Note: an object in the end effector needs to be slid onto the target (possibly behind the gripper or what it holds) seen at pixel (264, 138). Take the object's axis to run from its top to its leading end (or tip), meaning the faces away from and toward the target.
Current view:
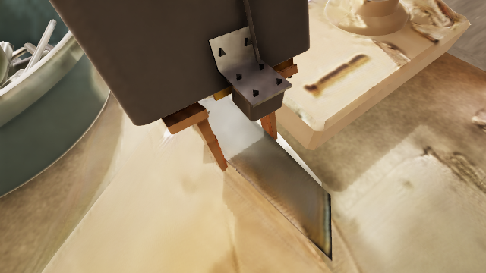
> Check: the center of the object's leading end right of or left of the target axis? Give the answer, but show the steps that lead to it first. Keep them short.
Leading end at (248, 152), target at (264, 138)
Gap along the axis ≈ 16.2 mm
Pushed straight on, it lands at (249, 160)
Its miss has a component of 15.2 px left
Scale that way ≈ 1.0 px/mm
Offset = 15.2 / 1.0 = 15.2 mm
Final answer: Left
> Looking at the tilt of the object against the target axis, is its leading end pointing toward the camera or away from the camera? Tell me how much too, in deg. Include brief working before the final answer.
Leading end at (248, 152)
10 mm back along its center line: (247, 146)
If it were straight, that would be at (248, 147)
The difference has a component of 1.3 px away from the camera
At about 1.02 px/mm, that's 1.3 / 1.02 = 1.3 mm
Its top leans asin(1.3 / 10) = 7° that way, so its leading end points toward the camera
Final answer: Toward, 7°
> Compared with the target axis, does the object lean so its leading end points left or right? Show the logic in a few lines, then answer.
Leading end at (248, 152)
10 mm back along its center line: (247, 146)
If it were straight, that would be at (248, 147)
The difference has a component of 0.9 px left
At about 1.16 px/mm, that's 0.9 / 1.16 = 0.8 mm
Its top leans asin(0.8 / 10) = 5° that way, so its leading end points right
Final answer: Right
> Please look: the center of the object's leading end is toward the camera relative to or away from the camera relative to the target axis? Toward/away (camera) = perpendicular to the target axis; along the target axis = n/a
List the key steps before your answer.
Leading end at (248, 152), target at (264, 138)
Gap along the axis ≈ 16.2 mm
Pushed straight on, it lands at (249, 160)
Its miss has a component of 22.5 px toward the camera
Scale that way ≈ 0.88 px/mm
Offset = 22.5 / 0.88 = 25.6 mm
Final answer: Toward
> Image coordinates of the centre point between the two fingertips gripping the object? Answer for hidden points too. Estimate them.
(247, 150)
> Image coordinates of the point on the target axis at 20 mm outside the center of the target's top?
(264, 127)
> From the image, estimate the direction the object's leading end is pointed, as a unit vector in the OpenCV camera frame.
[0.13, 0.63, 0.77]
